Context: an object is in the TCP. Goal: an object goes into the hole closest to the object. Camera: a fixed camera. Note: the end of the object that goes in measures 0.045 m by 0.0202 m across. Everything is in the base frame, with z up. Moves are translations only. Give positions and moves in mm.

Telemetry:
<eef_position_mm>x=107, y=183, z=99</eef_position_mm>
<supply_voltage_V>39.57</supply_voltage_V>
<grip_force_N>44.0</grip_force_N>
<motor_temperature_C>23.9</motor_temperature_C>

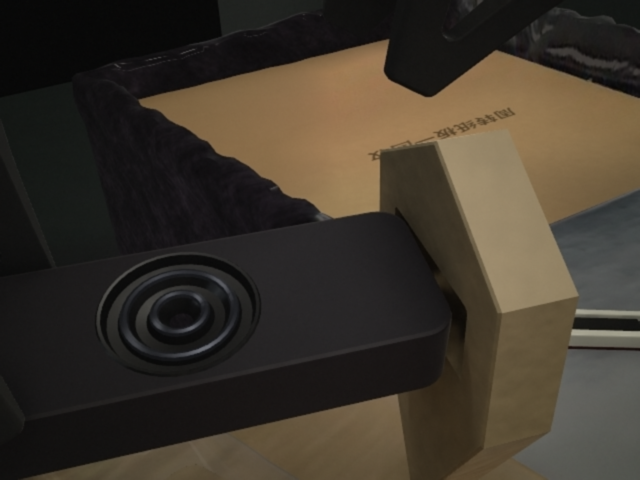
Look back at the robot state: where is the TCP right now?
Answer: x=107, y=183, z=99
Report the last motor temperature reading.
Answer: 23.9 C
